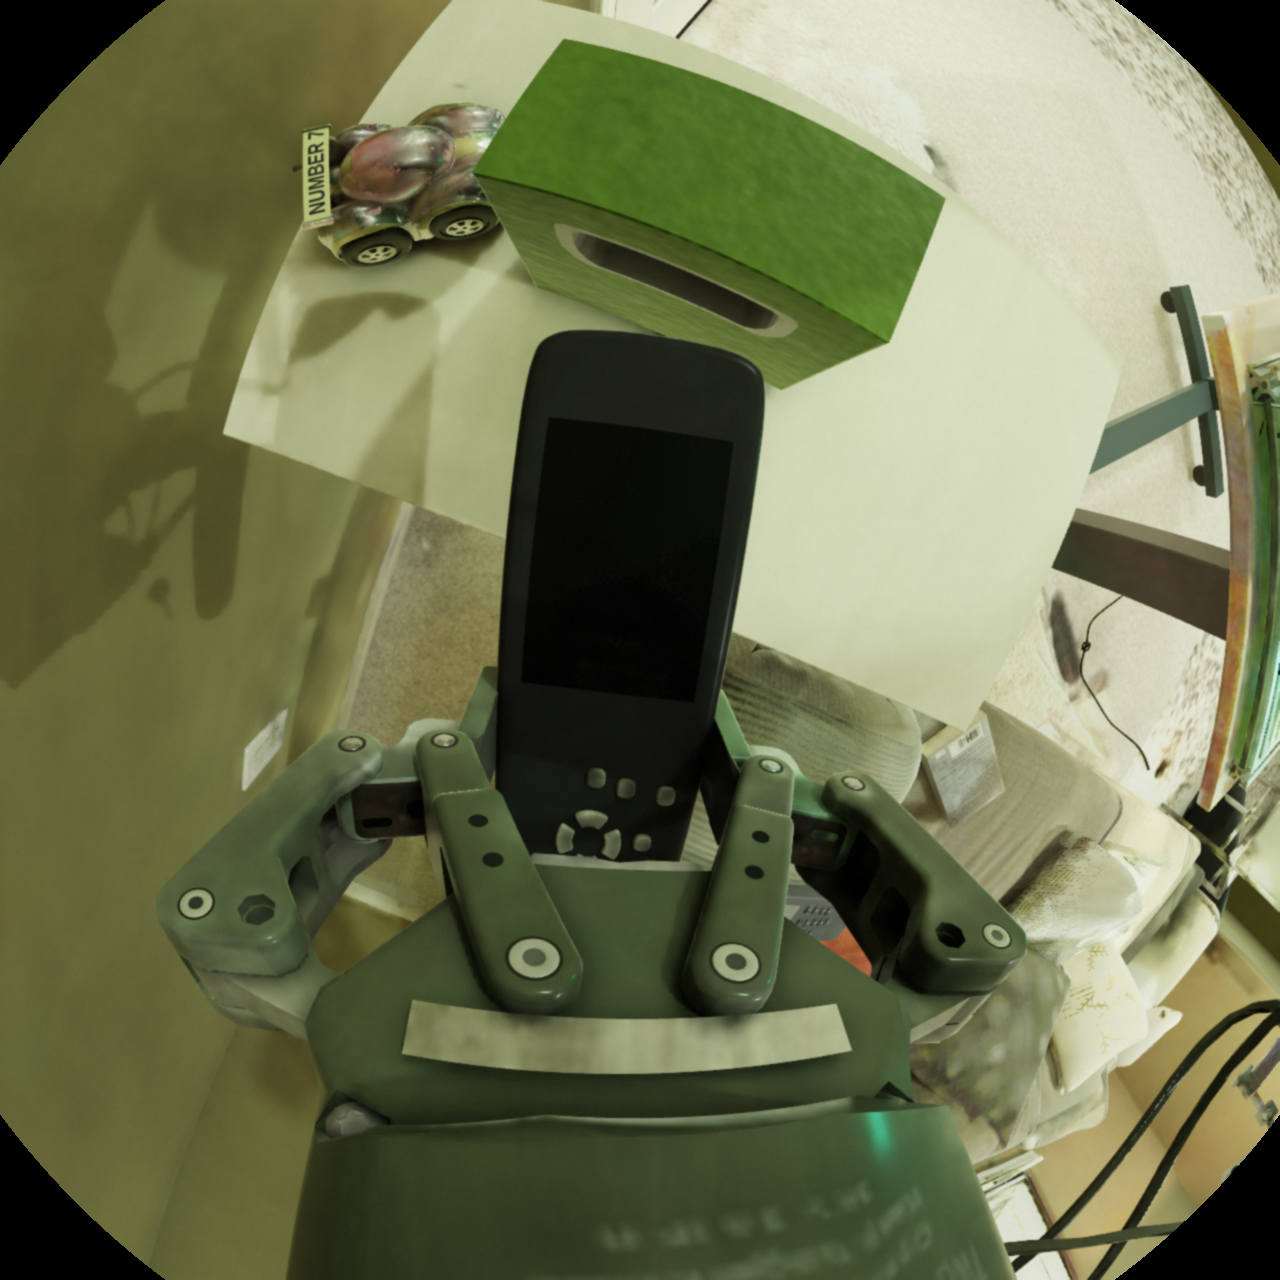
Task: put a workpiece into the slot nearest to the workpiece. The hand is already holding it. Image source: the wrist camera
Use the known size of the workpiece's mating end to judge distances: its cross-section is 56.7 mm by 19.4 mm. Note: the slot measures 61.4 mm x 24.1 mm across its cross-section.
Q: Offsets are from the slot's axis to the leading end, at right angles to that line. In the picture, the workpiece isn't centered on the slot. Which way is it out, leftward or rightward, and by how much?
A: Rightward, 1.7 mm

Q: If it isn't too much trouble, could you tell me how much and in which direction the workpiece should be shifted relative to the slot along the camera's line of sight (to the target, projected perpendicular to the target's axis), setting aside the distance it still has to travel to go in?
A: 22.2 mm away from the camera

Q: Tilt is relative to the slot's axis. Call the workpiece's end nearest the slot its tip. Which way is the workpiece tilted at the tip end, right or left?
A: Left
